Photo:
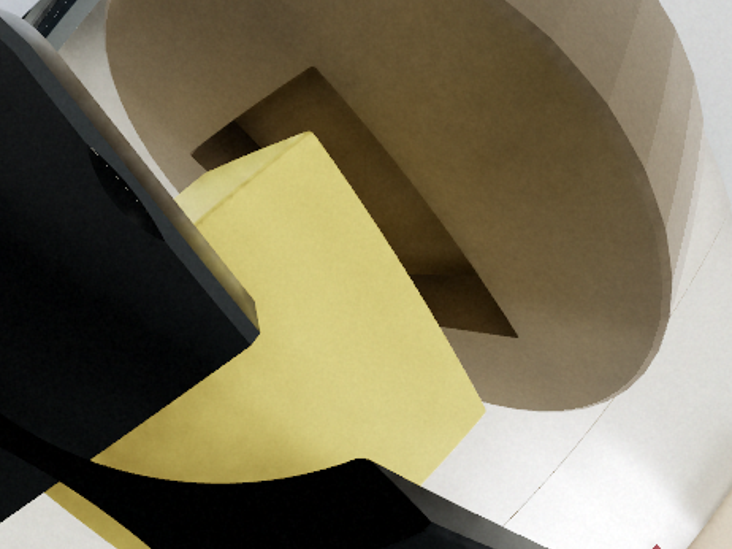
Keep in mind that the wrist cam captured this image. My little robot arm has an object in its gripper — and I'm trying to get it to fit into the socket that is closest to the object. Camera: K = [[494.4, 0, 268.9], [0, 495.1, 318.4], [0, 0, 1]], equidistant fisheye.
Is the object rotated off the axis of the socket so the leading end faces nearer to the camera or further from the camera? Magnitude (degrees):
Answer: 3° nearer
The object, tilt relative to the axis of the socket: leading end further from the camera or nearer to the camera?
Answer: Nearer
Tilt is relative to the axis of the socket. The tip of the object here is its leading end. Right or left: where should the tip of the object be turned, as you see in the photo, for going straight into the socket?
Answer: left
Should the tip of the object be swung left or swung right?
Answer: It should be swung left.
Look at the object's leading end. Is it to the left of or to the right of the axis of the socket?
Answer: Right
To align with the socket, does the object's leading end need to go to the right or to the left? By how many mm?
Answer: 4.8 mm left
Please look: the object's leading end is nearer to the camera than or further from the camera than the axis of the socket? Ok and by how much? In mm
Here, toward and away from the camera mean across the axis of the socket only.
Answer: 3.3 mm further
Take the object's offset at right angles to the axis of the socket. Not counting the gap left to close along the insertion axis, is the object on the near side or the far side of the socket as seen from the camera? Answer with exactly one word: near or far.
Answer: far
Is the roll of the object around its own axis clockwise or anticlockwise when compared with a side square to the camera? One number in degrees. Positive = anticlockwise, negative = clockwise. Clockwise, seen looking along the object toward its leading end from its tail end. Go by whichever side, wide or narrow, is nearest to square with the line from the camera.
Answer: -23
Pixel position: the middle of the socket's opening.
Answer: (336, 229)
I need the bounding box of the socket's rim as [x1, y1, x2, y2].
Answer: [188, 63, 519, 338]
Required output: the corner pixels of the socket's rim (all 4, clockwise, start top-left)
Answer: (188, 153), (313, 63), (519, 338), (345, 313)
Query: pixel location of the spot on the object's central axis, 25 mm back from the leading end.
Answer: (244, 356)
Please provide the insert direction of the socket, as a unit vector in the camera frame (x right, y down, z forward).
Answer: [0.60, -0.77, 0.21]
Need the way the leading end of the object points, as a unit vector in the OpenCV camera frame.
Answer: [0.72, -0.68, 0.16]
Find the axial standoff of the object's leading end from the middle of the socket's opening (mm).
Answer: 6.8
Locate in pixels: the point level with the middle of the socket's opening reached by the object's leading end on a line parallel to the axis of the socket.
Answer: (350, 249)
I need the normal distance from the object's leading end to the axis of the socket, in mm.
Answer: 5.8
